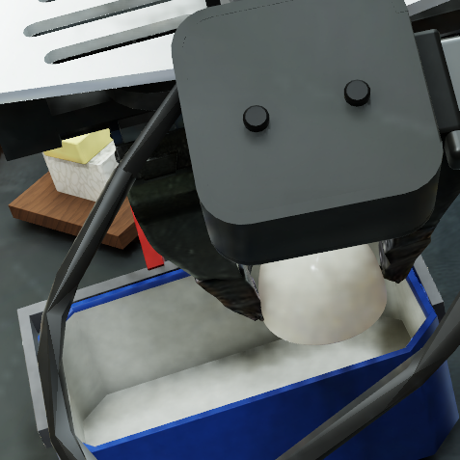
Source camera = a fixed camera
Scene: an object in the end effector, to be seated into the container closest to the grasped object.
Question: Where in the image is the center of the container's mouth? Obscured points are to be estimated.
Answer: (226, 326)

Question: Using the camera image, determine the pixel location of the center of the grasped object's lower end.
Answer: (324, 306)

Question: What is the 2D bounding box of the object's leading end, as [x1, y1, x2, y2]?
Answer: [262, 266, 387, 348]

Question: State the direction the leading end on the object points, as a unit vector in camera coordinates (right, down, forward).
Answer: [0.22, 0.79, 0.57]

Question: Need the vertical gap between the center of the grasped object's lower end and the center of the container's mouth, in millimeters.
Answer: 2.7 mm

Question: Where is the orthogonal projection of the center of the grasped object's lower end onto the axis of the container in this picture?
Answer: (224, 319)

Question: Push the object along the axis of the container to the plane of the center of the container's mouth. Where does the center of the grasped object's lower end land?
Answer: (326, 312)

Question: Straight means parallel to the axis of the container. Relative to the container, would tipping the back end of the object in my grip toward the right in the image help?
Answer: No

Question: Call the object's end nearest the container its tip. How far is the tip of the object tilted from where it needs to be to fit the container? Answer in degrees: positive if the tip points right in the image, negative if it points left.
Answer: -3°

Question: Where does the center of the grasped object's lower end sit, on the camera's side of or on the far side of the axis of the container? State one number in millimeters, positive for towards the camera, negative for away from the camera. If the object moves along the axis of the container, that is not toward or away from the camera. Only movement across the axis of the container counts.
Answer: 7.6

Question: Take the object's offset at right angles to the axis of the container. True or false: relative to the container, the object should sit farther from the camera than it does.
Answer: True

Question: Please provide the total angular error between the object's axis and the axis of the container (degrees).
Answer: 4 deg
